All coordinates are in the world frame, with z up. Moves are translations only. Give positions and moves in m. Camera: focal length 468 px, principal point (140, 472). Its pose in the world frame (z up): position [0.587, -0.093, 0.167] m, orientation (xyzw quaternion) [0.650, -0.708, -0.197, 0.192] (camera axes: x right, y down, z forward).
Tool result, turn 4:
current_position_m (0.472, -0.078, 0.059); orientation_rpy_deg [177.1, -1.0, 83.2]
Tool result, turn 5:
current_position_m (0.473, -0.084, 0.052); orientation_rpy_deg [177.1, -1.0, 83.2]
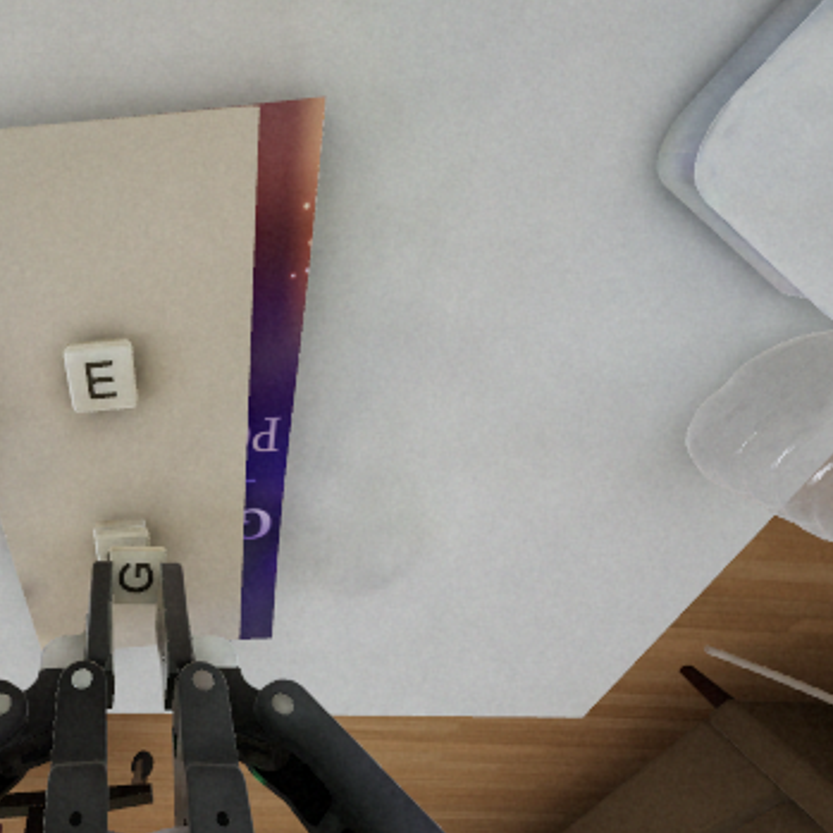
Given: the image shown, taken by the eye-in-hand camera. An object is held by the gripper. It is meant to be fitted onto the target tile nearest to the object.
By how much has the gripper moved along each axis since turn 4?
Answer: (0.001, -0.006, -0.007)
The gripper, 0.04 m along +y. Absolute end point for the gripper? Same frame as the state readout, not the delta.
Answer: (0.473, -0.044, 0.052)
